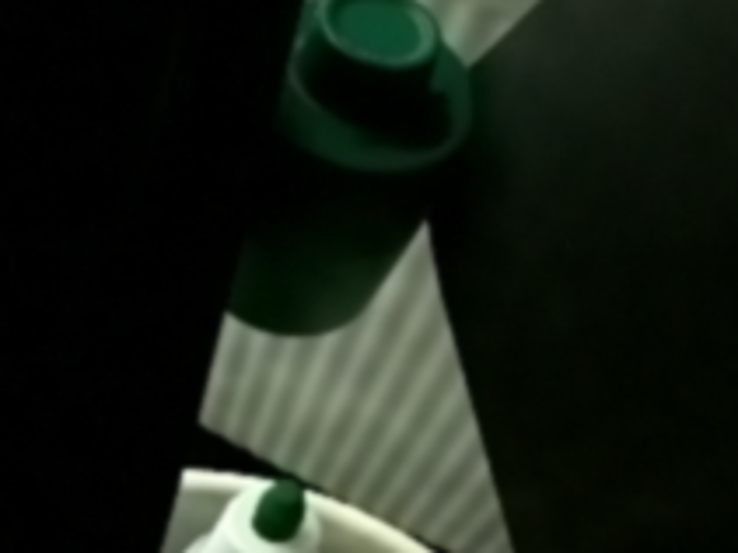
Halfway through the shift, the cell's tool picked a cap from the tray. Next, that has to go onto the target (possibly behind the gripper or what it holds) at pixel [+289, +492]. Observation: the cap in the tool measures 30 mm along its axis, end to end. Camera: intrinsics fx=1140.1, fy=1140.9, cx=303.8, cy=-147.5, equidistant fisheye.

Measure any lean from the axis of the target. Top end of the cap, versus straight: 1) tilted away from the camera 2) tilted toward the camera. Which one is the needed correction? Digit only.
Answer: 1
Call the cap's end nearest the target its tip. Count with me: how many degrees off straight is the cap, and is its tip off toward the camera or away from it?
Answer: 3 degrees, away from the camera.
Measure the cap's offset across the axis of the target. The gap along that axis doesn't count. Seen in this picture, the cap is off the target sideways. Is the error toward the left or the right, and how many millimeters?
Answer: Toward the left, 9 mm
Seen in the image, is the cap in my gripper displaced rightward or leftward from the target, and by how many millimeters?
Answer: Leftward, 9 mm
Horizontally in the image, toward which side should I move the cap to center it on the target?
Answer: The right.
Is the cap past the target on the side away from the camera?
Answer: Yes
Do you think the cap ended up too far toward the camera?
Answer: No
